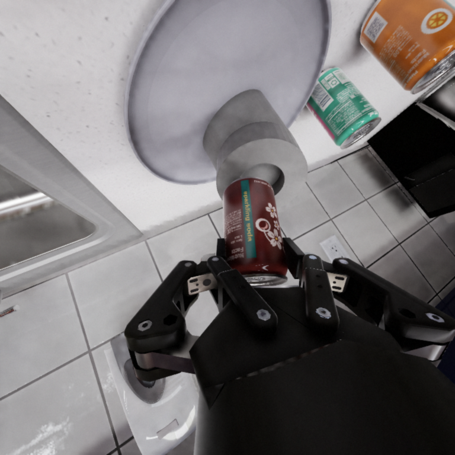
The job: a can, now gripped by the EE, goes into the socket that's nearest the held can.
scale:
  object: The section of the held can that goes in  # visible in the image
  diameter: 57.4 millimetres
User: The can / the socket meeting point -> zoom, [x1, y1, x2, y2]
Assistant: [130, 100, 350, 320]
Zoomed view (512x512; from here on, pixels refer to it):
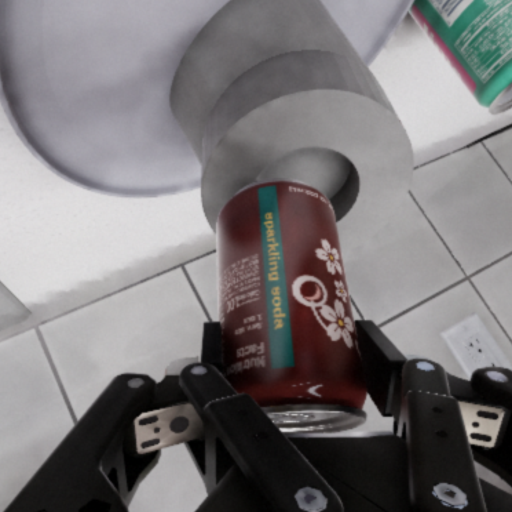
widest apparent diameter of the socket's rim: 111 px
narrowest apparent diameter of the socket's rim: 85 px
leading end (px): [273, 209]
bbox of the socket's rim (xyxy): [250, 146, 359, 235]
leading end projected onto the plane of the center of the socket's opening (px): [269, 183]

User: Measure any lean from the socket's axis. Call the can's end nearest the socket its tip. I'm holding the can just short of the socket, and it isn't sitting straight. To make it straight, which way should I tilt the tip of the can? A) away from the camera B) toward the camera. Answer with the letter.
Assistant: A
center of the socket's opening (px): [304, 195]
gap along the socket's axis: 21.3 mm

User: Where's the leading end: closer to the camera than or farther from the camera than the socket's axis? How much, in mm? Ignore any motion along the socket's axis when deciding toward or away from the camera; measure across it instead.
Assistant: 13.1 mm closer

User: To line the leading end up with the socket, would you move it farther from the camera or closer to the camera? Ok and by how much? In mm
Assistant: 13.1 mm farther

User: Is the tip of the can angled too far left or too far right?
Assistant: Too far right

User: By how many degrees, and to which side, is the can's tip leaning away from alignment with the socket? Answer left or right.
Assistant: 2.8 degrees, right
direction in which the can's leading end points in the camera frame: [-0.02, -0.89, 0.46]
